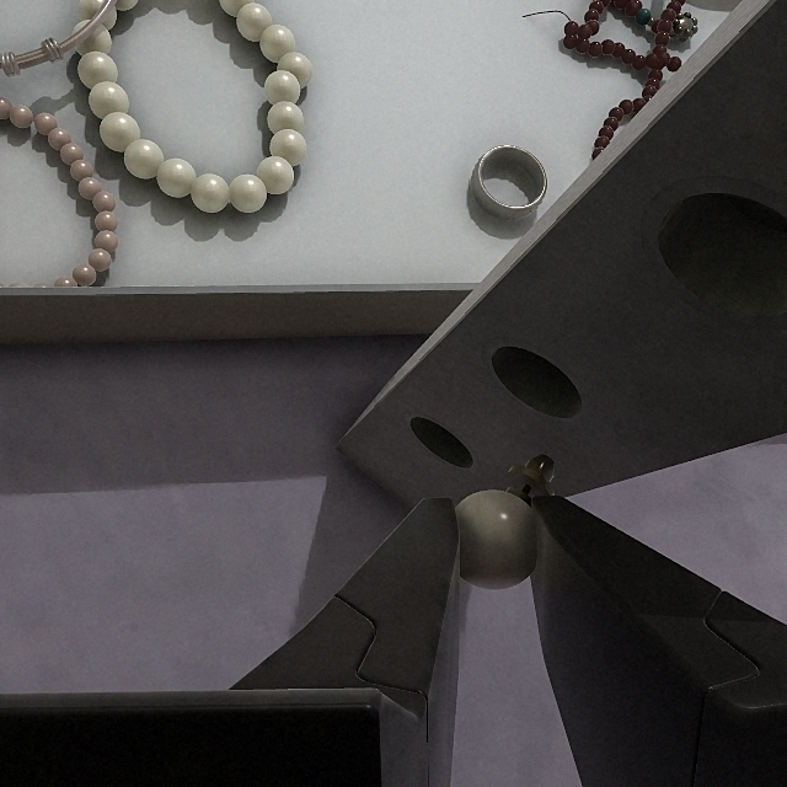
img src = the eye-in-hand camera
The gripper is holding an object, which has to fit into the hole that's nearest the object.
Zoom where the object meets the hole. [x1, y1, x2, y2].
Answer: [340, 180, 750, 590]
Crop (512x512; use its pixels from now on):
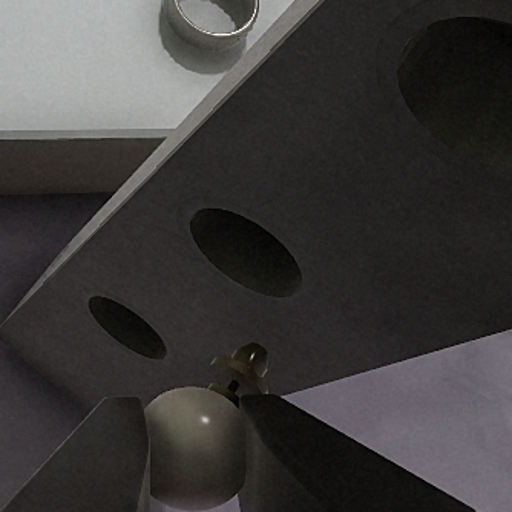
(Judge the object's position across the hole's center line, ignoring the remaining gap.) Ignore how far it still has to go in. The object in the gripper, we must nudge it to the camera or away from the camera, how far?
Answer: Away from the camera, 1.8 mm.
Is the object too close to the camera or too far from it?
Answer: Too close
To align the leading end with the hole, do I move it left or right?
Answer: Left
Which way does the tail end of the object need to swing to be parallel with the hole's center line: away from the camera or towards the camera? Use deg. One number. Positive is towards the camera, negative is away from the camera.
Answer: 0
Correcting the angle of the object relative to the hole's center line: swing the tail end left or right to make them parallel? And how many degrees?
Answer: 0°
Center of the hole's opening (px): [244, 253]
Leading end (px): [259, 347]
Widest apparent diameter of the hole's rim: 130 px
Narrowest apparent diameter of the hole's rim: 60 px
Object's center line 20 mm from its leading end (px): [160, 494]
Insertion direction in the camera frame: [0.59, -0.73, 0.35]
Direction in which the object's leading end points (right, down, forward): [0.58, -0.73, 0.35]
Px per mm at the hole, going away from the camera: 4.0
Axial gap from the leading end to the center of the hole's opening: 9.5 mm
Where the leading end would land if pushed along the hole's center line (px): [303, 284]
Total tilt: 0°
